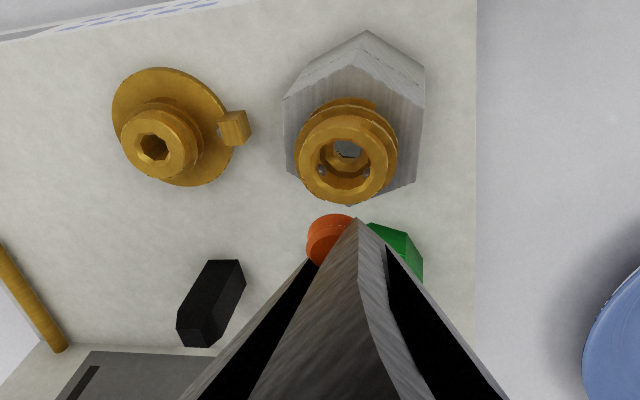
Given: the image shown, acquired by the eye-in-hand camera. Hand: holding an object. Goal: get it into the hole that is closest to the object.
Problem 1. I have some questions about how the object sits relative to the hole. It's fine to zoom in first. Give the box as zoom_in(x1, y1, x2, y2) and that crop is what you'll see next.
zoom_in(220, 90, 420, 290)
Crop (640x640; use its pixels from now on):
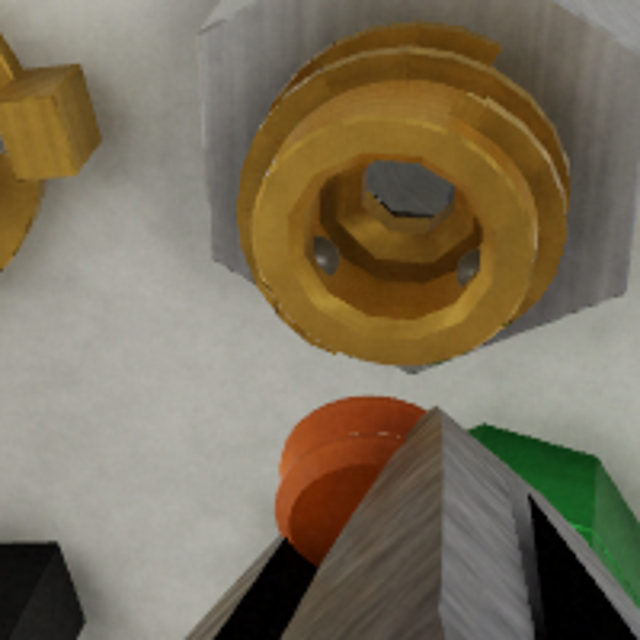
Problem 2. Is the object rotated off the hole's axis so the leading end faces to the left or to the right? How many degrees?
Left, 7.9 deg
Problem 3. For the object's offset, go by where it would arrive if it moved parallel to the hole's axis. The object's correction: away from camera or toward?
Toward the camera.
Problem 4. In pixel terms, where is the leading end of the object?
(372, 457)
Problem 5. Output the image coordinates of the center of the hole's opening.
(389, 249)
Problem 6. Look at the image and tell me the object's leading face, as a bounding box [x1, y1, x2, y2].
[281, 383, 463, 526]
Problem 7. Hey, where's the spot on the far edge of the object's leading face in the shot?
(352, 524)
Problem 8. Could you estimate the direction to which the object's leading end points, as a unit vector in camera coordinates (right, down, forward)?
[0.05, -0.56, 0.82]
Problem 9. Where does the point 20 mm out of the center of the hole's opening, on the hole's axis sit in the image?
(337, 414)
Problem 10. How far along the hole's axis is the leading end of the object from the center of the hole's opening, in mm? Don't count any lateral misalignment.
12.4 mm
